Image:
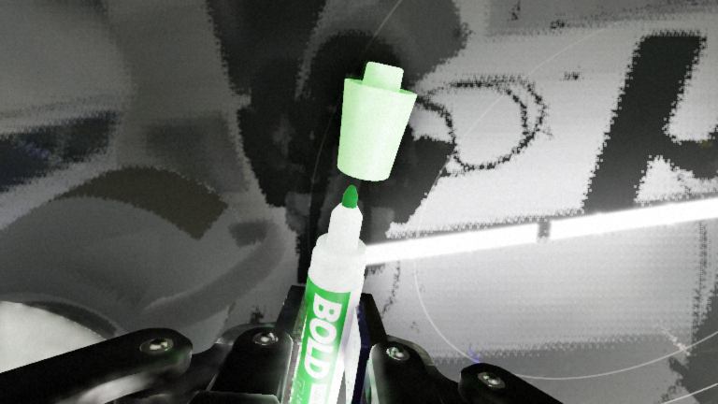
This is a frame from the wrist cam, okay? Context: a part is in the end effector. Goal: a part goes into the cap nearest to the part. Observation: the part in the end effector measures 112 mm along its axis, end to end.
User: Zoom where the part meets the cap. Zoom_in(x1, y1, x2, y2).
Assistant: zoom_in(280, 130, 430, 280)
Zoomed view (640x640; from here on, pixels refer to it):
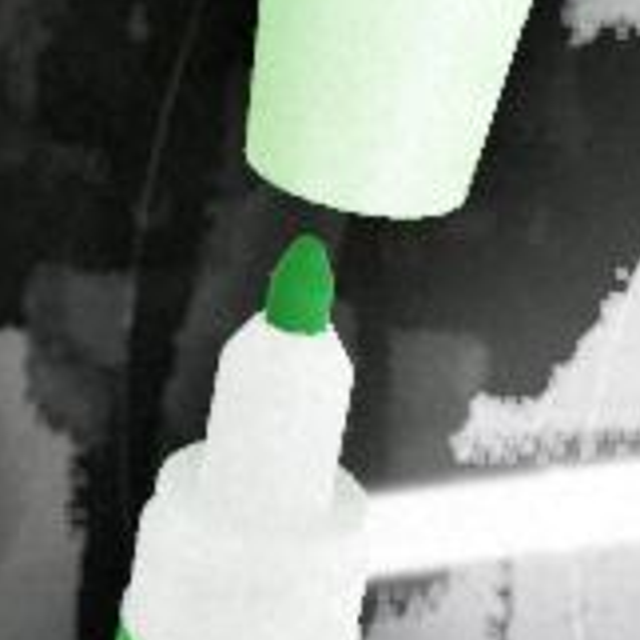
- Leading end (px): (310, 239)
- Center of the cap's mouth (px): (355, 171)
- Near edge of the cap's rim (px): (349, 207)
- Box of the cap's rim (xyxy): [256, 135, 454, 212]
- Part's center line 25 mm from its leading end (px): (252, 558)
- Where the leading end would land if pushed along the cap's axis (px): (321, 184)
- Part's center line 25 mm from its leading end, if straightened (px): (248, 544)

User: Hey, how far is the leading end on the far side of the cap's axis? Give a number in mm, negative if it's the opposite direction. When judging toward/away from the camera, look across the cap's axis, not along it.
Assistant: -4

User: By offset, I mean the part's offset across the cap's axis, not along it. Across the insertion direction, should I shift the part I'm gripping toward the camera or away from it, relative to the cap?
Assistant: I should shift it away from the camera.

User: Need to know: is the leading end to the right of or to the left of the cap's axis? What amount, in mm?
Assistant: Left, 2 mm

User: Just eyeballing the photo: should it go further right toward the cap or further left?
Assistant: It should go further right.

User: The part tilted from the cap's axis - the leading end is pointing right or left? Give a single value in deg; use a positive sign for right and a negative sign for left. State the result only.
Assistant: -1
